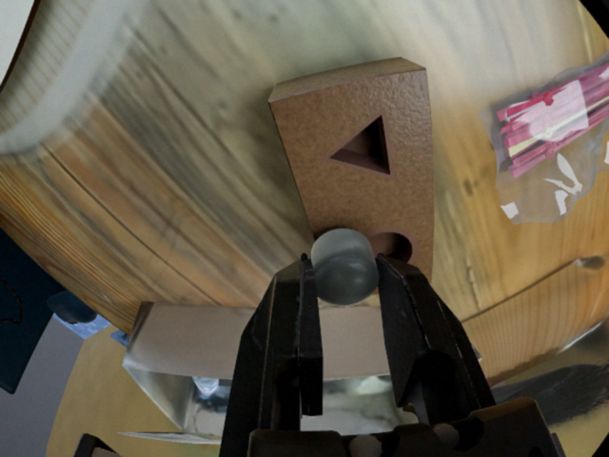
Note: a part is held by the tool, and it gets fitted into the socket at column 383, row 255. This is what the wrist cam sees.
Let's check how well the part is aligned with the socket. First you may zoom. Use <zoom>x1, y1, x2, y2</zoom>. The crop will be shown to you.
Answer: <zoom>170, 110, 450, 390</zoom>
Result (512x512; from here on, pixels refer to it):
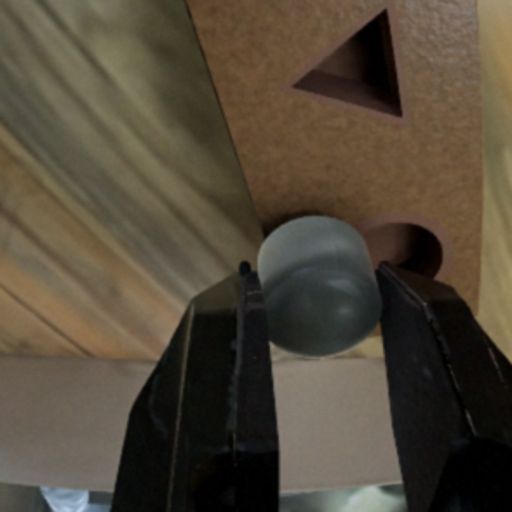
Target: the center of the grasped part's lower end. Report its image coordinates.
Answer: (313, 261)
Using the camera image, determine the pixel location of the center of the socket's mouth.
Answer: (389, 265)
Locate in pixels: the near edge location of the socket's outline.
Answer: (384, 223)
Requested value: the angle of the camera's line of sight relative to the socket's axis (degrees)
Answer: 46.0°
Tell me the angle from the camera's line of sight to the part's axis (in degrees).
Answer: 37.2°
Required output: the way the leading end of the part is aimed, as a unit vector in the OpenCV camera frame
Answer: [0.02, -0.53, 0.85]
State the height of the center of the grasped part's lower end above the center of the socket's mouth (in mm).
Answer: 4 mm
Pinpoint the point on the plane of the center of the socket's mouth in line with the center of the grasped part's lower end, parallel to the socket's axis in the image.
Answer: (311, 248)
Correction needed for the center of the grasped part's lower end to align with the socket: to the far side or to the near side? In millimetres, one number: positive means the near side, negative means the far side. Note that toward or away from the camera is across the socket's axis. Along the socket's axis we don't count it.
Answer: -9
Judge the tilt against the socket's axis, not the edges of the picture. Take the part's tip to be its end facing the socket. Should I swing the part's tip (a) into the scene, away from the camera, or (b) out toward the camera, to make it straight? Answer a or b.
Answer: b
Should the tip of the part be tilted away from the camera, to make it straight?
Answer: No
